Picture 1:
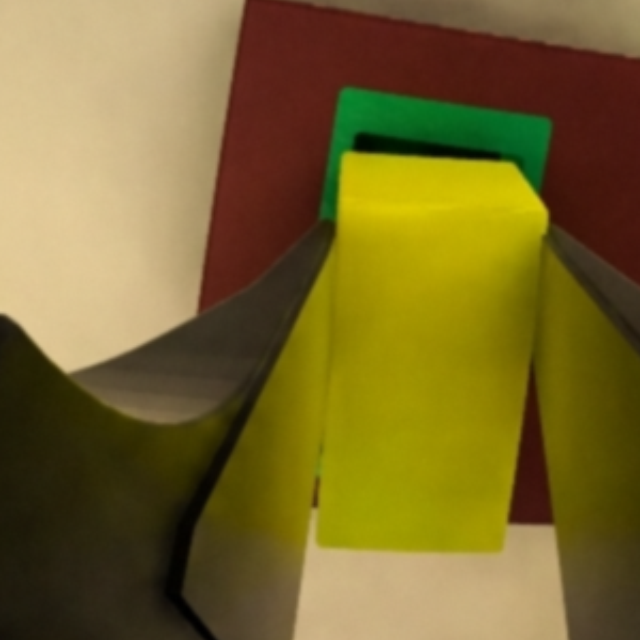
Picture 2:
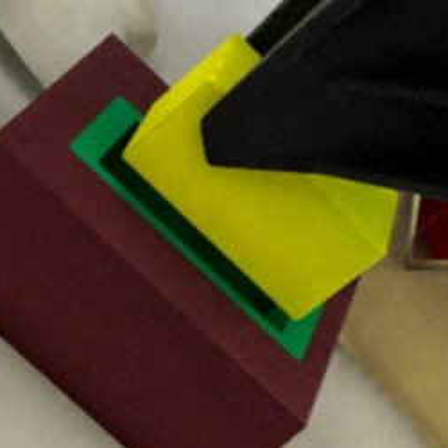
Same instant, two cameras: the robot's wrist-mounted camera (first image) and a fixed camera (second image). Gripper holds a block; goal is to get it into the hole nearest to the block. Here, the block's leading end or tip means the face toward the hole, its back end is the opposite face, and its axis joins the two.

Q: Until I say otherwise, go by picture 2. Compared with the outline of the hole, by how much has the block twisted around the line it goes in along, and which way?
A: Anticlockwise, 5°.
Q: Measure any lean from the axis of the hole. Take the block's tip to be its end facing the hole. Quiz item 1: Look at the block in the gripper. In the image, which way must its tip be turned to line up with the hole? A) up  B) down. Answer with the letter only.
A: B
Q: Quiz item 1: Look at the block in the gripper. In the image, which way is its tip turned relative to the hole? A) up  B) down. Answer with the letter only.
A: A
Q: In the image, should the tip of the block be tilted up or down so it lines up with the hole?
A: down
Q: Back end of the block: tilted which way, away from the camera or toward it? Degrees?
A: Toward the camera, 3°
